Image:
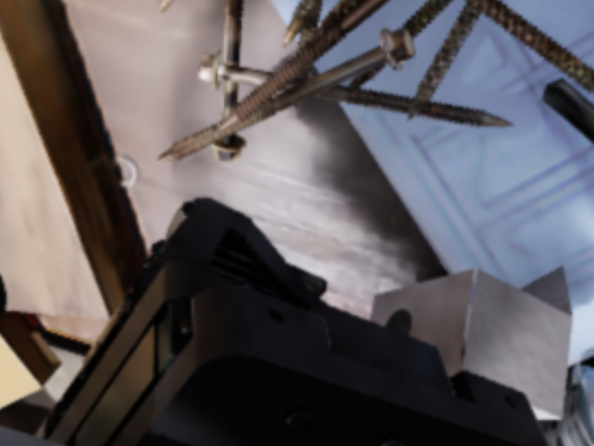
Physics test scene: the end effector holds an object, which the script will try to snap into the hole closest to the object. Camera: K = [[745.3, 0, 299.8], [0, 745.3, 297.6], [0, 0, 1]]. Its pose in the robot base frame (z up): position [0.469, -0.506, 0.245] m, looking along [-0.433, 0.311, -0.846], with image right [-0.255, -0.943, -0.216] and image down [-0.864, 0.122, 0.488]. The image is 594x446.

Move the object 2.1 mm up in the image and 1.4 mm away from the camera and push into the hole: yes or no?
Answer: No. That move goes the wrong way. Swing the object's rear end 2.2° towards the camera, pivoting on its leading end. Move the object 2.1 mm down in the image and 1.4 mm away from the camera. Then push it straight in.

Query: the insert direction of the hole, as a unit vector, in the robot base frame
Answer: [-0.71, -0.59, -0.40]

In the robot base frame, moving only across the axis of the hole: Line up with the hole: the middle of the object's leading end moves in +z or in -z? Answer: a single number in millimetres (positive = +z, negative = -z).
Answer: 0.1
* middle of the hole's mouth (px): (397, 329)
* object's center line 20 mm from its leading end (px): (263, 263)
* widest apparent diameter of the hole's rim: 43 px
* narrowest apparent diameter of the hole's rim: 25 px
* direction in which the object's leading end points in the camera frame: [0.83, 0.36, 0.43]
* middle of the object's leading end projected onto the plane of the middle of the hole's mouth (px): (402, 324)
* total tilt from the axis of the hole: 2.2°
